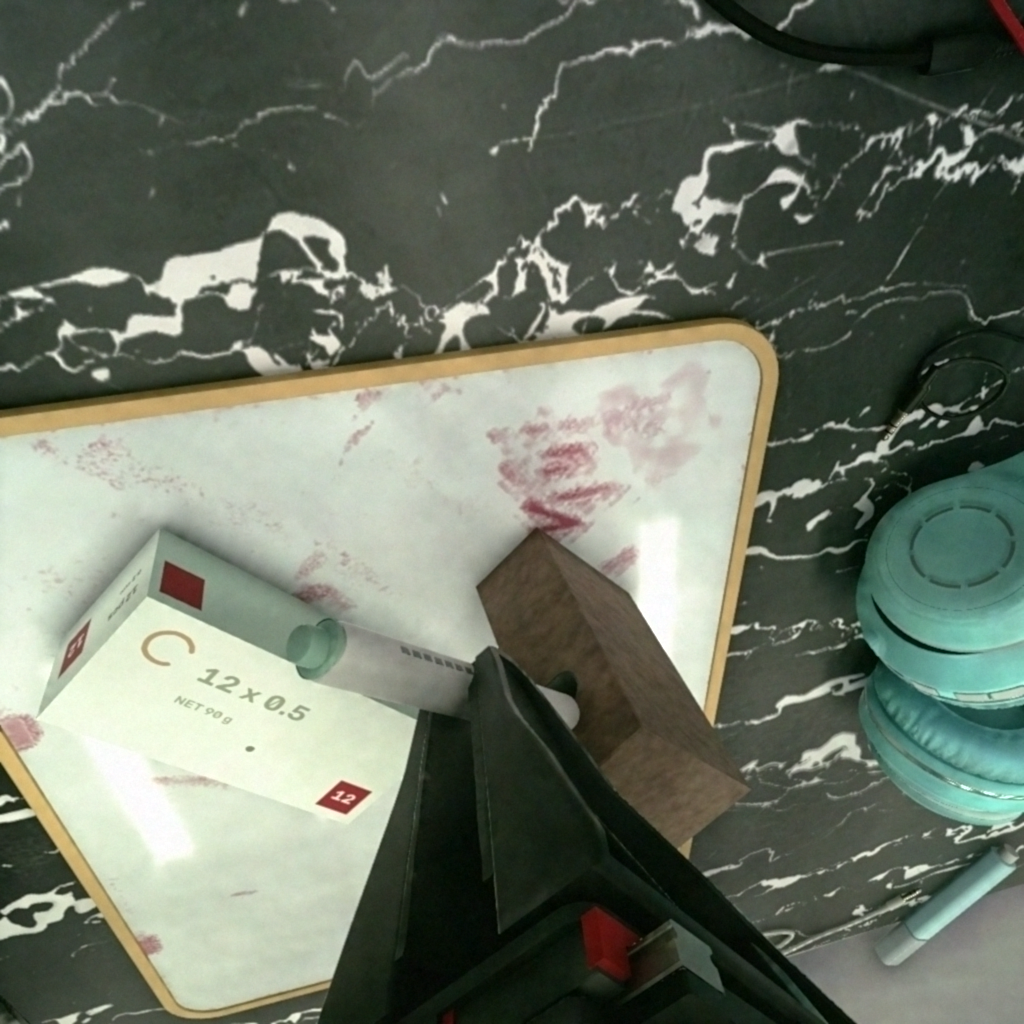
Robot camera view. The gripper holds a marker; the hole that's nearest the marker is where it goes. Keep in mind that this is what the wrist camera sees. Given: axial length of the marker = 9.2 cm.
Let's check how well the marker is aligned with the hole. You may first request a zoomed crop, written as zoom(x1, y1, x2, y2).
zoom(490, 630, 670, 810)
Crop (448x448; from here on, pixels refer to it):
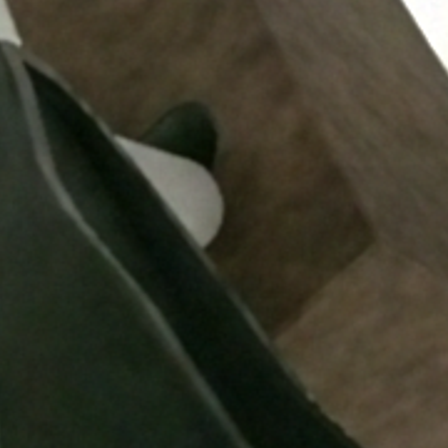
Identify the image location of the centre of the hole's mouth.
[168, 162]
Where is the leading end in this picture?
[178, 220]
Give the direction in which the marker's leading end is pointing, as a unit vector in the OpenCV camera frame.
[0.59, 0.35, 0.73]
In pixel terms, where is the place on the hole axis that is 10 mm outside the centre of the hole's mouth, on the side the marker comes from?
[111, 130]
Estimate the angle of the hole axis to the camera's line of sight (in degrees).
47°
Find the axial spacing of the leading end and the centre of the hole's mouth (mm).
2 mm
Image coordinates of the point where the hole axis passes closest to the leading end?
[154, 154]
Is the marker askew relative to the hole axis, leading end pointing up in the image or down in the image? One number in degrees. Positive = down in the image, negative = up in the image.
-6
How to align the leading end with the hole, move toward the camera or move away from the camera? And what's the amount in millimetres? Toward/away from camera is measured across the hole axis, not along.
away, 8 mm
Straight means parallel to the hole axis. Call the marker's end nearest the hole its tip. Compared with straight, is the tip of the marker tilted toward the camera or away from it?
The tip is tilted 12° away from the camera.
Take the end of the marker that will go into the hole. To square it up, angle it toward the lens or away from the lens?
Toward the lens
